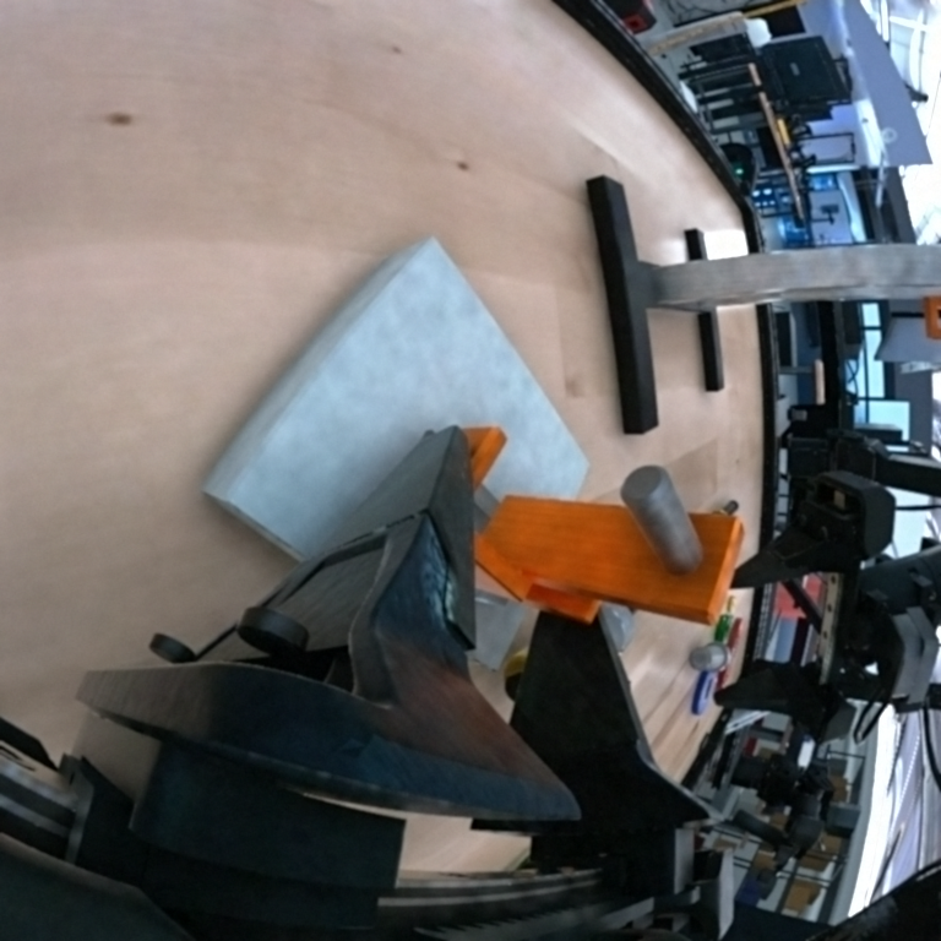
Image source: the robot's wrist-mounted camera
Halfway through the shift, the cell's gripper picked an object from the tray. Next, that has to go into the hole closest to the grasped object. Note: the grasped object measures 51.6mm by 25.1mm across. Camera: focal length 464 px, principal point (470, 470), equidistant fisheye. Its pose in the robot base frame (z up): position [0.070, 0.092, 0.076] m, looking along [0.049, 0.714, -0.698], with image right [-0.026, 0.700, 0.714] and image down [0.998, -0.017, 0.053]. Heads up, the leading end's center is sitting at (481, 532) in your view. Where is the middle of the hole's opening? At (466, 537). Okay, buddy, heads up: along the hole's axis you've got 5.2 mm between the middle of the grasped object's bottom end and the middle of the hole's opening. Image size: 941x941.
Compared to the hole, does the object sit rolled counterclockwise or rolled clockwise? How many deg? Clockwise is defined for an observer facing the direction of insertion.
clockwise, 2 degrees
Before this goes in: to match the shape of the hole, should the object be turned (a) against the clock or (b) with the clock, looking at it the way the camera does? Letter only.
a
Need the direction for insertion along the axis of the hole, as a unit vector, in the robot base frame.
[0.00, 0.00, -1.00]
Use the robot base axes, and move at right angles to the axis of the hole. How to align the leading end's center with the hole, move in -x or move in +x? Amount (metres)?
+x, 0.0020 m
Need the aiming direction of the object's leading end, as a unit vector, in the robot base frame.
[0.02, 0.09, -1.00]
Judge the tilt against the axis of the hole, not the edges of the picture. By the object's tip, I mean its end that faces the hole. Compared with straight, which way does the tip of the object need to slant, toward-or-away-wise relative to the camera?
Toward the camera
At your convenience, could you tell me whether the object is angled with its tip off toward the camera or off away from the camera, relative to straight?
Away
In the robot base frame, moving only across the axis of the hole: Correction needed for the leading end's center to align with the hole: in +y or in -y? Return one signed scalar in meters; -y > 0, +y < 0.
0.0001
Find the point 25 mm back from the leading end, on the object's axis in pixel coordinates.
(560, 548)
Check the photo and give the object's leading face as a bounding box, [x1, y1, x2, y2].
[386, 428, 550, 600]
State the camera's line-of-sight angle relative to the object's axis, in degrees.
43 degrees
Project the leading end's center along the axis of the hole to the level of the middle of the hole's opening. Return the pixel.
(466, 529)
